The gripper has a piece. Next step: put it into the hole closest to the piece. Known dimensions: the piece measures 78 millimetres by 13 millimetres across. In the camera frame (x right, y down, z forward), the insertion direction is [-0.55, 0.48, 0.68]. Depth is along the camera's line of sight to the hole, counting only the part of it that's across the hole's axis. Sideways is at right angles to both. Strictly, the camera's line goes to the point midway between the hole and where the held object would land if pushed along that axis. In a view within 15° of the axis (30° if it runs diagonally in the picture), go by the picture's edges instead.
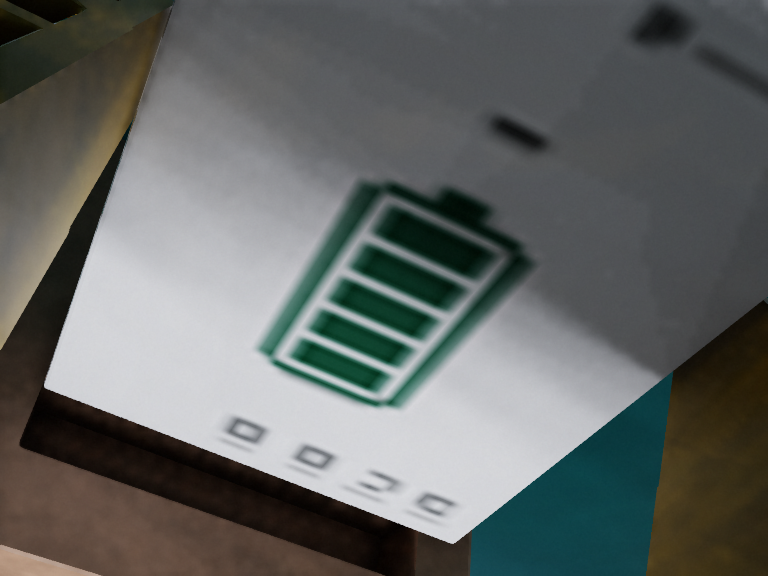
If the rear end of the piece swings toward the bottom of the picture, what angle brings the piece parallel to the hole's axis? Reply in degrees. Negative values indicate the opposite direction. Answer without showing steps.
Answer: +9
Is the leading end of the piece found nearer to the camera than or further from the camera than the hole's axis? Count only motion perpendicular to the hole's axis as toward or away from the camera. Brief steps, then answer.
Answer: Leading end at [267, 441], hole at [242, 485]
Gap along the axis ≈ 10.5 mm
Pushed straight in, it lands at [241, 461]
Its miss has a component of 13.7 px further from the camera
Scale that way ≈ 4.66 px/mm
Offset = 13.7 / 4.66 = 2.9 mm
So: further
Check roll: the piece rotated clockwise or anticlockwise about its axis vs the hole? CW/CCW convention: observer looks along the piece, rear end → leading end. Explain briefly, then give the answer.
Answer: Across its leading end, its midline runs from [56, 358] to [456, 515]
Matched to the hole, that would run from [50, 373] to [457, 499]
So it's rolled about 5° clockwise
So: clockwise
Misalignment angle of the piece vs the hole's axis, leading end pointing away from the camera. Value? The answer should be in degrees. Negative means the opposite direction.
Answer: +2
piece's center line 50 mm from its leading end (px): [390, 276]
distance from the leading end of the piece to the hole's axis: 4.8 mm
